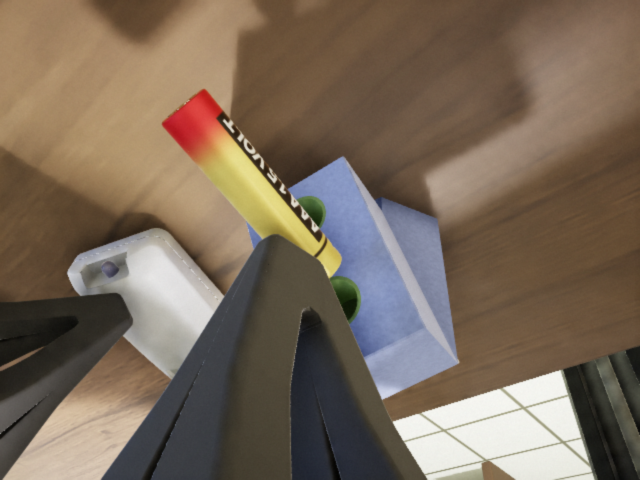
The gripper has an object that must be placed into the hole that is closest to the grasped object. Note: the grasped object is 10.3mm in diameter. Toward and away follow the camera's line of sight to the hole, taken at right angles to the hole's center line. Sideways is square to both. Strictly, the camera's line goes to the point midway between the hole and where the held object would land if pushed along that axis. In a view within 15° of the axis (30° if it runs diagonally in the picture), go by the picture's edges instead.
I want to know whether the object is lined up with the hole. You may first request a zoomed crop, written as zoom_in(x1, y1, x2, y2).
zoom_in(140, 110, 420, 390)
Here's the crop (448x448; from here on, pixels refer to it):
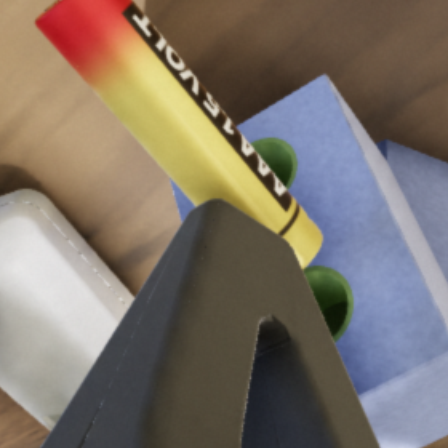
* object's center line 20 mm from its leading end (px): (202, 151)
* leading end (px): (296, 261)
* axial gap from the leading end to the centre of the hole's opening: 8 mm
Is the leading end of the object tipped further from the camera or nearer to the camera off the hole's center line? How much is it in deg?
nearer, 28.6°
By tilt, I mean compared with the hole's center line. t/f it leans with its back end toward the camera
false
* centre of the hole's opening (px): (309, 309)
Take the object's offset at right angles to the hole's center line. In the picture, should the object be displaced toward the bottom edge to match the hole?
Yes
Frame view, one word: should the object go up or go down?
down
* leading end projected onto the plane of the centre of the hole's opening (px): (321, 284)
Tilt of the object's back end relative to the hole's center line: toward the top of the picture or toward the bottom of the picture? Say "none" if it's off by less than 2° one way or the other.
up
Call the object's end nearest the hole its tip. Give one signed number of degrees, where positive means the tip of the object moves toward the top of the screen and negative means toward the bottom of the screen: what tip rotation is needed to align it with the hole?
7.9
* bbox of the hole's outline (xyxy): [273, 271, 348, 348]
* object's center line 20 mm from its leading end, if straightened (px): (221, 195)
